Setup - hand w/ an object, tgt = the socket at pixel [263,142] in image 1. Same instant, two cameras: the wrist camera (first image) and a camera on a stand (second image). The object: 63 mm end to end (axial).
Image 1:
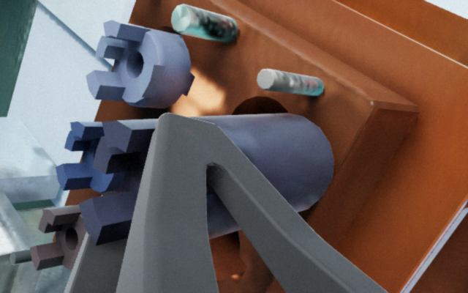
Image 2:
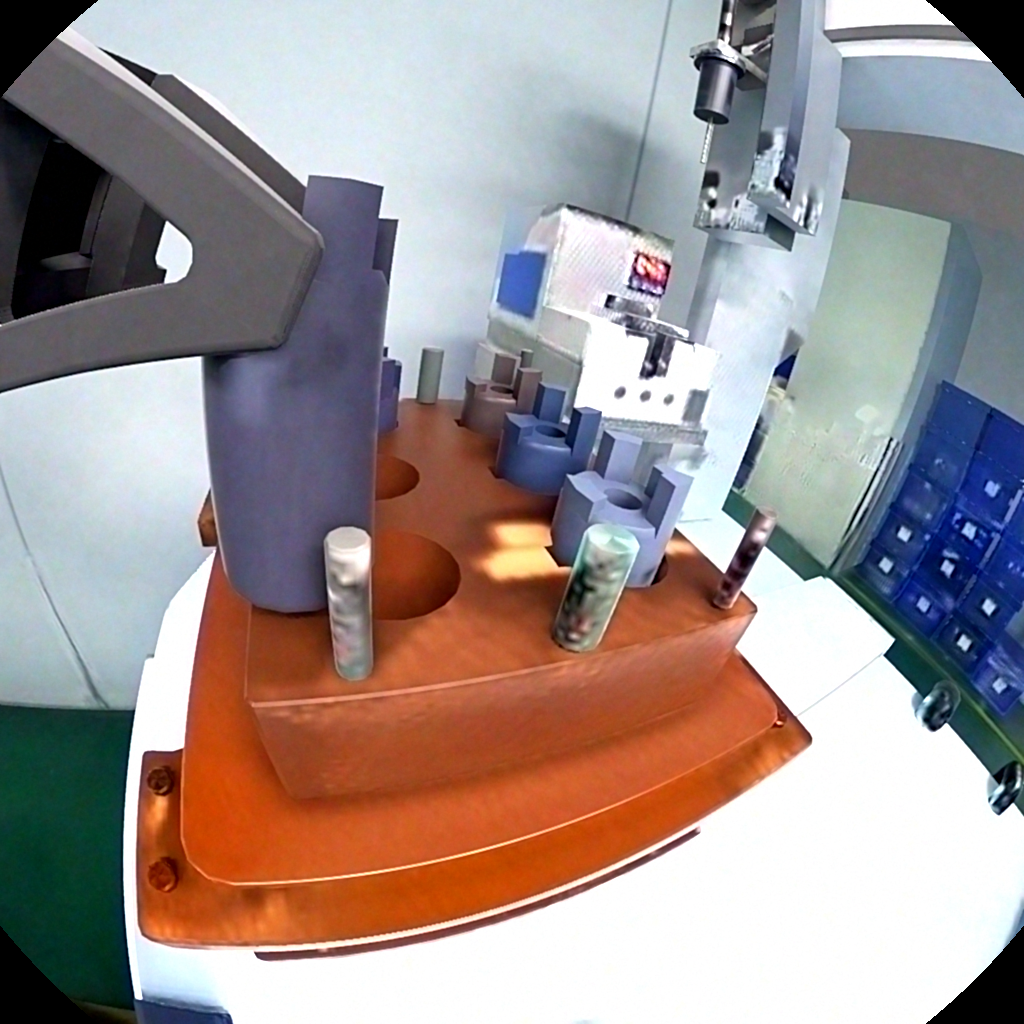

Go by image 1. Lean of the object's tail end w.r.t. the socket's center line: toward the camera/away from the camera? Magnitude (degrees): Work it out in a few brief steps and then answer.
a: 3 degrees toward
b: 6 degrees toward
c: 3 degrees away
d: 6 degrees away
If it were straight, the object would be seen about 33° from end-on
It's seen about 36° from end-on
Its tail end leans 36 - 33 = 3° away from the camera, so its leading end points toward the camera
Answer: c
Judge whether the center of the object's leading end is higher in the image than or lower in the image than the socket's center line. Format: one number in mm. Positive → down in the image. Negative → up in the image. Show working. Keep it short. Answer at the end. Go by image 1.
Leading end at [293, 162], socket at [263, 142]
Gap along the axis ≈ 5.9 mm
Pushed straight in, it lands at [303, 162]
Its miss has a component of 21.0 px down in the image
Scale that way ≈ 3.15 px/mm
Offset = 21.0 / 3.15 = 6.7 mm
Answer: 6.7
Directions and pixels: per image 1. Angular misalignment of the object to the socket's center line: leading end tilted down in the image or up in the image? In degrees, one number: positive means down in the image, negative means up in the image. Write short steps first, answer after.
Leading end at [293, 162]
50 mm back along its center line: [162, 185]
If it were straight, that would be at [167, 172]
The difference has a component of 12.4 px down in the image
At about 4.56 px/mm, that's 12.4 / 4.56 = 2.7 mm
Its tail end leans asin(2.7 / 50) = 3° that way, so its leading end points up in the image
Answer: -3
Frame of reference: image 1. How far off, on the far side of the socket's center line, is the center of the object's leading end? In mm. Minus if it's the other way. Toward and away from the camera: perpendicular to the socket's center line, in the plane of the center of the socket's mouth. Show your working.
Image 1: leading end at [293, 162], socket at [263, 142]
Image 2: leading end at [300, 563], socket at [381, 571]
Let g be the gap along the axis, d the offset away from image 1's camera, and s the offset downward in image 1
s ≈ 6.7 mm
In image 1 it looks -8.8 mm out along the axis: 0.6 g + 0.8 d - 0.03 s = -8.8
In image 2 it looks -15.5 mm across the axis (right is positive): 0.72 d - 0.7 s = -15.5
Solving: g = 5.7 mm, d = -15.0 mm
Answer: -15.0
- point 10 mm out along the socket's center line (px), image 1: [244, 143]
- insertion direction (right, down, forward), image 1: [0.64, -0.02, 0.77]
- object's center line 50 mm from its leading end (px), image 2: [297, 276]
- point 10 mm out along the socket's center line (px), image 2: [381, 531]
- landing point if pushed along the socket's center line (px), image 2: [303, 587]
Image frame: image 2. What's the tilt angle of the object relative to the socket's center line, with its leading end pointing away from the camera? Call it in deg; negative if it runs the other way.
-4
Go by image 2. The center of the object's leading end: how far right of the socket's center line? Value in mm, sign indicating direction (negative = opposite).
-16.0
